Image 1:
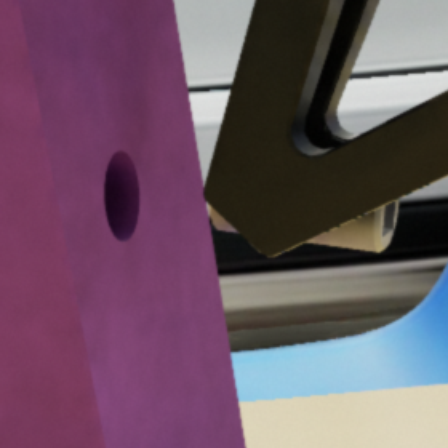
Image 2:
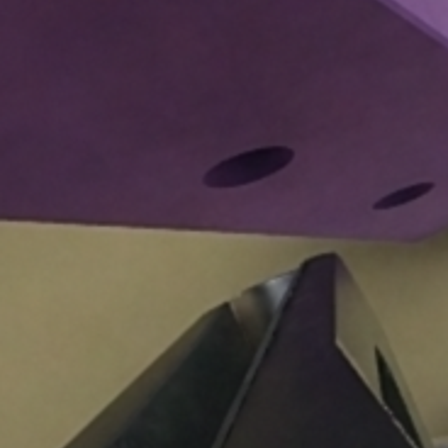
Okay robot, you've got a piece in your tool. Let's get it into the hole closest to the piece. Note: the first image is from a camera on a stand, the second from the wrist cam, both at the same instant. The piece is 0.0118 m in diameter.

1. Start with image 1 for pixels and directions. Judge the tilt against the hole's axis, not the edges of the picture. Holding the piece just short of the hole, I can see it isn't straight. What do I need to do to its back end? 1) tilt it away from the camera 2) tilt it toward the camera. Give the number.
2
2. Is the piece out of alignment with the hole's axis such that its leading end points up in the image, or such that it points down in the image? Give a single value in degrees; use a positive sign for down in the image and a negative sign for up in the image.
-9
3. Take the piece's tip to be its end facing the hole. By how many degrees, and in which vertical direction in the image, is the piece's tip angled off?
9° up
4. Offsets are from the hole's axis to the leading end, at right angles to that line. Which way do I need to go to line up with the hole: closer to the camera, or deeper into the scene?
Deeper into the scene.
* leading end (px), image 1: (221, 187)
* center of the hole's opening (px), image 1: (122, 196)
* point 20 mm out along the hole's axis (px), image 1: (253, 191)
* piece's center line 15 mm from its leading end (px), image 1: (325, 201)
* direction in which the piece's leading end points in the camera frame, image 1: [-0.91, -0.14, 0.38]
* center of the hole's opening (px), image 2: (249, 168)
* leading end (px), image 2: (269, 280)
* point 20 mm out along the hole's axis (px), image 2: (295, 304)
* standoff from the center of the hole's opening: 15.9 mm
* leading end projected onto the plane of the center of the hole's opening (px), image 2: (233, 172)
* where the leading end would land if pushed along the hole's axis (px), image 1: (116, 191)
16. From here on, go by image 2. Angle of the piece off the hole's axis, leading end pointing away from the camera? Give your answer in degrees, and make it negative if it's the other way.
-8
